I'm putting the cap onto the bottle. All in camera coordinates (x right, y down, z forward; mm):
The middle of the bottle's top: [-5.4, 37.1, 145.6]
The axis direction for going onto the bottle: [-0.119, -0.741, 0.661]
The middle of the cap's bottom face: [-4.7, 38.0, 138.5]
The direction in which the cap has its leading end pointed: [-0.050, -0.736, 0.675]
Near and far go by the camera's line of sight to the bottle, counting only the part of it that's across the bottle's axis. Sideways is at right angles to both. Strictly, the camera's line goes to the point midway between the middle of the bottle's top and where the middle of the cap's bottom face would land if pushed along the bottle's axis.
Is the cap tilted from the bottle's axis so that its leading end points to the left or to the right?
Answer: right
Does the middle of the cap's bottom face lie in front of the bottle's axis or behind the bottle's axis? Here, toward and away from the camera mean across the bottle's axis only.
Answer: in front
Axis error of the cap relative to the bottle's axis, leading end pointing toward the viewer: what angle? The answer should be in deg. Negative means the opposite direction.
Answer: -1
